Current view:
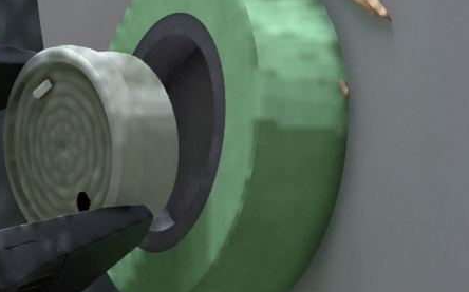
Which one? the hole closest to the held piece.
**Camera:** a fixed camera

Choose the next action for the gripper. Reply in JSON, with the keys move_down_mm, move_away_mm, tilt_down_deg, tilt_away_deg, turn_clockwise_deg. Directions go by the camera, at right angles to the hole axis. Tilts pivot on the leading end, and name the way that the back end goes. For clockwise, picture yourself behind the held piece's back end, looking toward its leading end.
{"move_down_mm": -4.1, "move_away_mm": -3.4, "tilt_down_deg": -10, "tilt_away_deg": 12, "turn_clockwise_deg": 0}
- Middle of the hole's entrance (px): (163, 131)
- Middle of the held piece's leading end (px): (121, 141)
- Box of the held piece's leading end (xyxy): [67, 51, 179, 231]
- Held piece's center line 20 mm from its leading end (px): (57, 147)
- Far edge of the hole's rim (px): (120, 126)
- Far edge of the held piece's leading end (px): (67, 137)
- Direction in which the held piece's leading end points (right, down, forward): [0.75, -0.05, 0.65]
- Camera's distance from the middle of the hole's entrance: 40.8 cm
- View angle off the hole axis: 62°
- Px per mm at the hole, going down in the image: 3.8
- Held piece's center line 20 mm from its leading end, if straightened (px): (50, 133)
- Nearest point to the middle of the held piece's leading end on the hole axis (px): (128, 127)
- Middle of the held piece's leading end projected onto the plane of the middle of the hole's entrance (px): (155, 146)
